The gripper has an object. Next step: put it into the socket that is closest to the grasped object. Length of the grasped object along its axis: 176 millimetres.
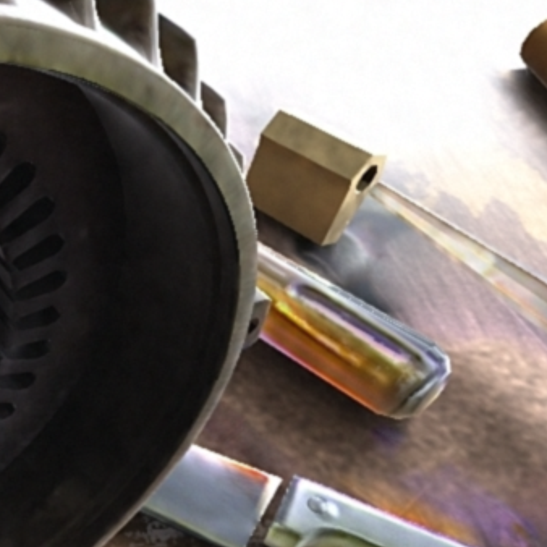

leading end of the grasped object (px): (375, 188)
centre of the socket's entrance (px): (366, 179)
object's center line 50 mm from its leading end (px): (483, 262)
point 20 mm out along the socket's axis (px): (413, 203)
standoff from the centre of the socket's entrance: 3 mm
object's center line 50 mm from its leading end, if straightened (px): (499, 252)
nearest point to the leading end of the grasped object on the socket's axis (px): (374, 183)
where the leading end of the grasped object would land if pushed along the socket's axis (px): (368, 184)
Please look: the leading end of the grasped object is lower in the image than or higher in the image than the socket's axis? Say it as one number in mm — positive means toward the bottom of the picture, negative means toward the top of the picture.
1
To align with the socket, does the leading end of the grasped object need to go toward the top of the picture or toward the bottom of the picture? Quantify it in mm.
up, 1 mm
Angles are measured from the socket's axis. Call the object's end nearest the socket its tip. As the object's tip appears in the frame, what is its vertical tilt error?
Tip tilted up
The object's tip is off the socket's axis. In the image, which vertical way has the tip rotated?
Up
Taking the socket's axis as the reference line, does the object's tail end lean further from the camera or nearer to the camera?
nearer
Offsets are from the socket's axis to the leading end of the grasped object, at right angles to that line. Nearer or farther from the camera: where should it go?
nearer
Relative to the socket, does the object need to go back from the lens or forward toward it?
Forward toward the lens, 4 mm.
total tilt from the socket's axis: 10 degrees
